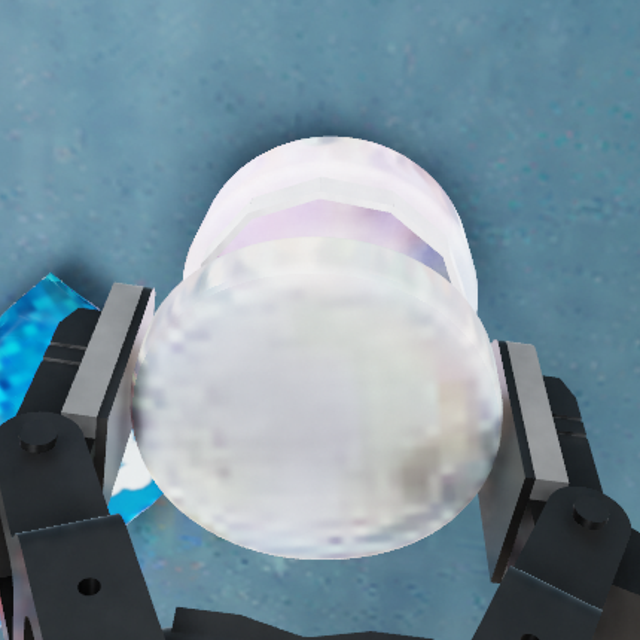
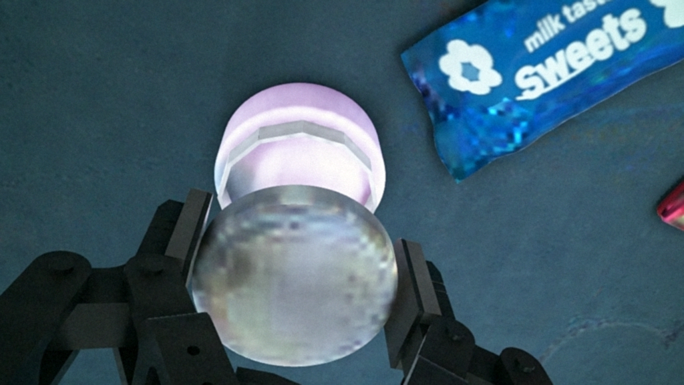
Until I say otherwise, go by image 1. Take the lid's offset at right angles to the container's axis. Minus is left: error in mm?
-0.7 mm

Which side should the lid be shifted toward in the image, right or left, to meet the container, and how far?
Right, 0.7 mm

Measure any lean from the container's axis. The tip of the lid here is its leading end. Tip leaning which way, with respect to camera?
Toward the camera.

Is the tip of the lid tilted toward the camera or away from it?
toward

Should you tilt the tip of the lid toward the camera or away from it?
away

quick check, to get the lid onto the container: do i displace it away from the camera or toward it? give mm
away from the camera, 2.9 mm

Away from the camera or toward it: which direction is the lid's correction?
Away from the camera.

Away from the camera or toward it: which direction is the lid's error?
Toward the camera.
